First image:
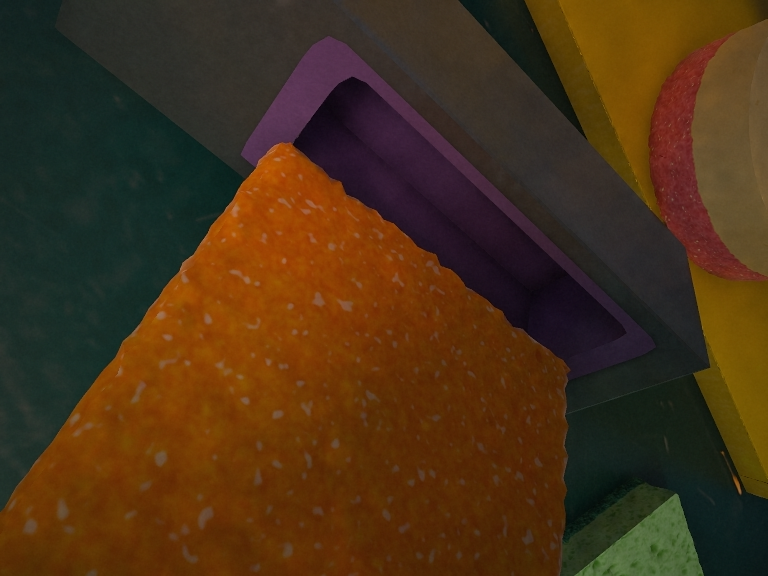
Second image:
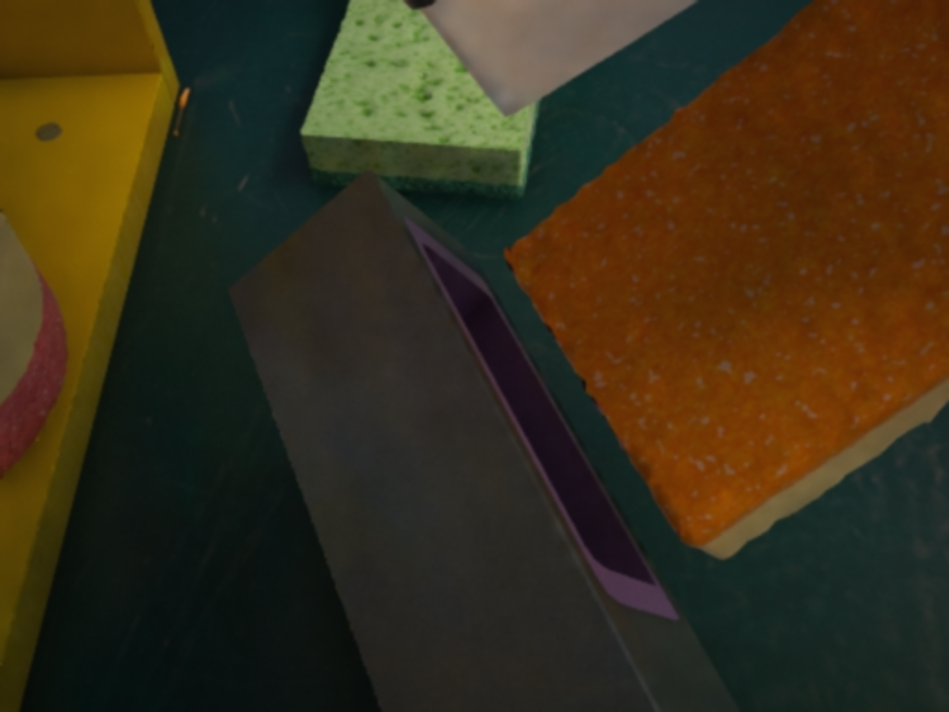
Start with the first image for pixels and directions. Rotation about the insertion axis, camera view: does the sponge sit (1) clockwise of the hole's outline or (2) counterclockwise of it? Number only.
2

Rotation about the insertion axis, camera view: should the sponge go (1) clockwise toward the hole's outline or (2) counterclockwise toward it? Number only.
1

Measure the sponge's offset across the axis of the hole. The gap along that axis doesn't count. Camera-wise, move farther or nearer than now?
Nearer

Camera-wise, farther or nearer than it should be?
Farther

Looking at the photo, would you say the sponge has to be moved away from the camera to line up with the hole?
No

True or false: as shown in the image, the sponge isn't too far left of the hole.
False

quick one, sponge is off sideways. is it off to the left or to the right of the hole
to the left
